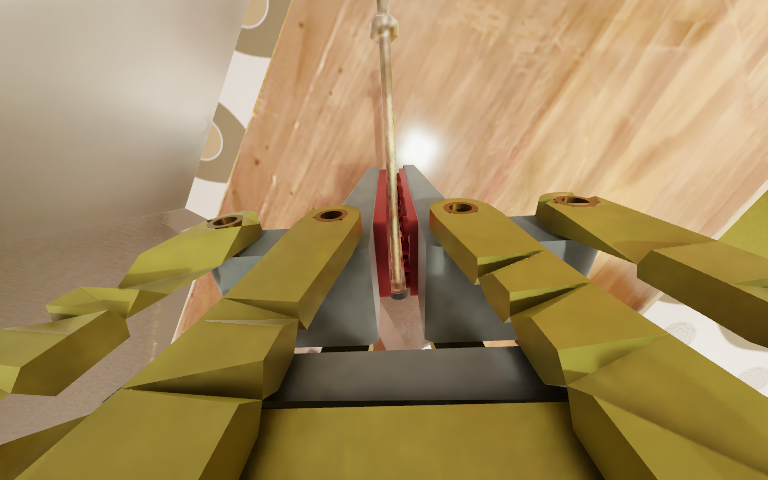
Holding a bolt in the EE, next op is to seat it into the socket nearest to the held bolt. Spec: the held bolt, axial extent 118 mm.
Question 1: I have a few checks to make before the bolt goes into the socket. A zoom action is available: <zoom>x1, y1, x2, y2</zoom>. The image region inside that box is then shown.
<zoom>350, 230, 450, 330</zoom>
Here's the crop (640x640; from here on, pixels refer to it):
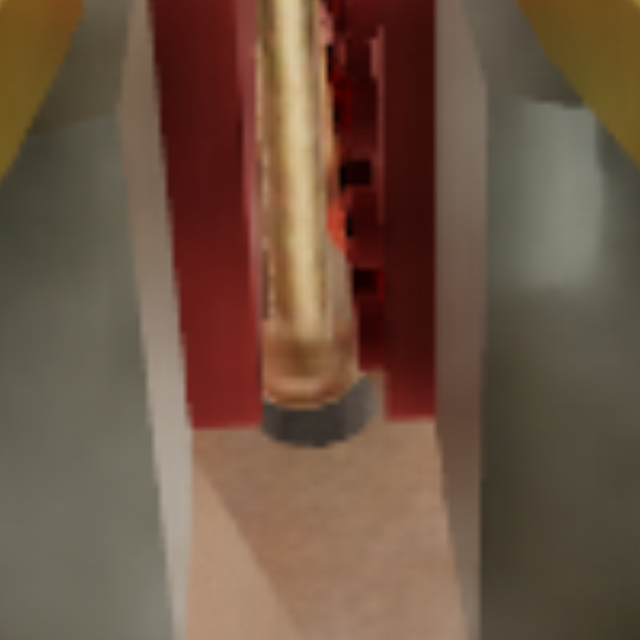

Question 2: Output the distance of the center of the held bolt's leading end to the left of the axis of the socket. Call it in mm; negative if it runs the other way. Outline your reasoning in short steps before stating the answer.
Leading end at [305, 384], socket at [311, 401]
Gap along the axis ≈ 1.9 mm
Pushed straight in, it lands at [306, 403]
Its miss has a component of 5.2 px to the left
Scale that way ≈ 12.88 px/mm
Offset = 5.2 / 12.88 = 0.4 mm
Final answer: 0.4

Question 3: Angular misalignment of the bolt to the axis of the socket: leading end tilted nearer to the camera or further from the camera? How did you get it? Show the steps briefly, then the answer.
If it were straight, the bolt would be seen about 50° from end-on
It's seen about 61° from end-on
Its rear end leans 61 - 50 = 11° further from the camera, so its leading end points nearer to the camera
Final answer: Nearer

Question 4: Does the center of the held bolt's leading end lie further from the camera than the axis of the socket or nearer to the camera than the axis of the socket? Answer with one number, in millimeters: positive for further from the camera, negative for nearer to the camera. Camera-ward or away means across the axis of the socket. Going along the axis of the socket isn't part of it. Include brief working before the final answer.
Leading end at [305, 384], socket at [311, 401]
Gap along the axis ≈ 1.9 mm
Pushed straight in, it lands at [306, 403]
Its miss has a component of 2.2 px nearer to the camera
Scale that way ≈ 8.67 px/mm
Offset = 2.2 / 8.67 = 0.3 mm
Final answer: -0.3

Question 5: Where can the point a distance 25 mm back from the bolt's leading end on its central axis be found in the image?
[288, 76]

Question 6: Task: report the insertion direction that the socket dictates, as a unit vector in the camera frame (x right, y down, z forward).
[0.07, 0.87, 0.48]

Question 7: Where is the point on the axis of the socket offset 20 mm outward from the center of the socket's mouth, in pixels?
[298, 186]

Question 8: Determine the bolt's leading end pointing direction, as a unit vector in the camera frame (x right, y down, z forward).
[0.06, 0.95, 0.30]

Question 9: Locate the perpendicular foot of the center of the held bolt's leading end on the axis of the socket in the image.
[310, 381]

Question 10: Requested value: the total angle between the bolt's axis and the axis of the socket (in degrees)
11°
